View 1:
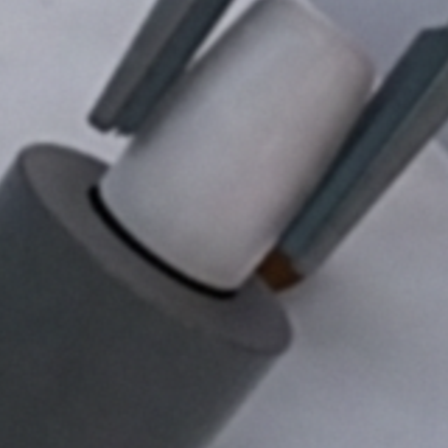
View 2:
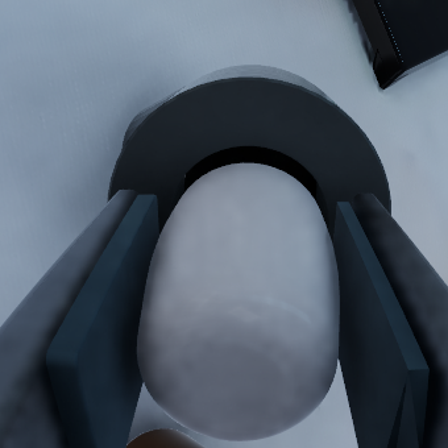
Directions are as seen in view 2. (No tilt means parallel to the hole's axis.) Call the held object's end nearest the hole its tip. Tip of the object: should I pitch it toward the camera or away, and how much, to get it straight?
Toward, 1.6°
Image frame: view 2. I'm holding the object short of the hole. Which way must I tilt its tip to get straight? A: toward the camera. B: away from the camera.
A
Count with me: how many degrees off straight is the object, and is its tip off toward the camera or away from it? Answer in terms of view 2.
1.6 degrees, away from the camera.
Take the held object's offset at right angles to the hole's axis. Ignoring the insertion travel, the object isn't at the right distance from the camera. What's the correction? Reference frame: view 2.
Bring it closer to the camera.
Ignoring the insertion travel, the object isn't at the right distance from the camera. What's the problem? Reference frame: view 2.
It's too far from the camera.
